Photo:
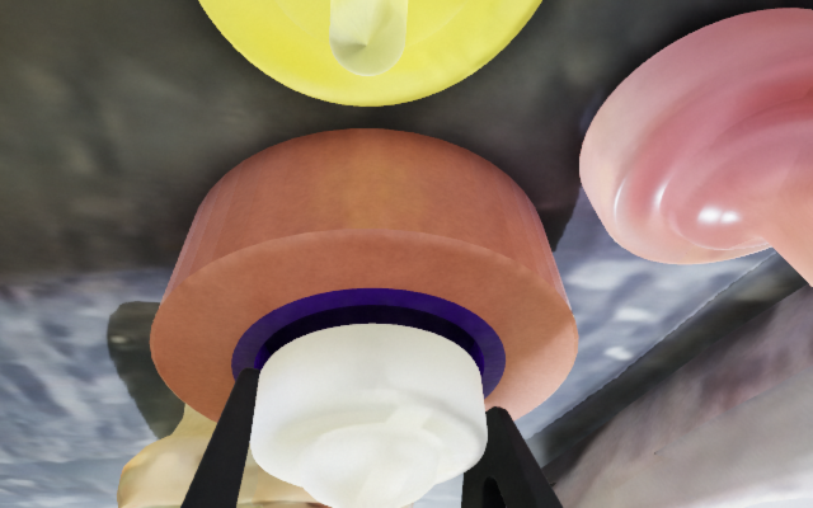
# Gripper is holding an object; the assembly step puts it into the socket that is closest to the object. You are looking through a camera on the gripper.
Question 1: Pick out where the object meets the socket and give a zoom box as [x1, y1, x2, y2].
[30, 18, 520, 508]
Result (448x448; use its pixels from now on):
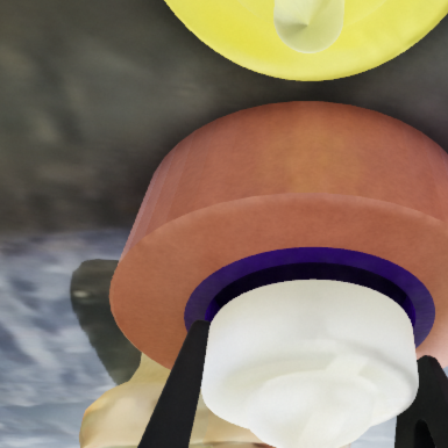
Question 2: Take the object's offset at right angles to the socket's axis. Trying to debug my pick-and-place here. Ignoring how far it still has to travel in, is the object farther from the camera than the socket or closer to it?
Farther
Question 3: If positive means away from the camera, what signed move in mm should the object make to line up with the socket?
-3 mm
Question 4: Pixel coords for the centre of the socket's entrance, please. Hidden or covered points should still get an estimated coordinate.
(311, 329)
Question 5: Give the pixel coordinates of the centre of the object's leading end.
(311, 337)
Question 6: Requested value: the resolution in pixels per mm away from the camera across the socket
1.9
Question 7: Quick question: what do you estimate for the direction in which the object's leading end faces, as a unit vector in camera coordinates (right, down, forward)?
[-0.04, -0.73, 0.68]
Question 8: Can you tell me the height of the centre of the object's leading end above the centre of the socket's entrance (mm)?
1 mm
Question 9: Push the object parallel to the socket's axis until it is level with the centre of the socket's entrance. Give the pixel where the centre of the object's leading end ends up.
(311, 333)
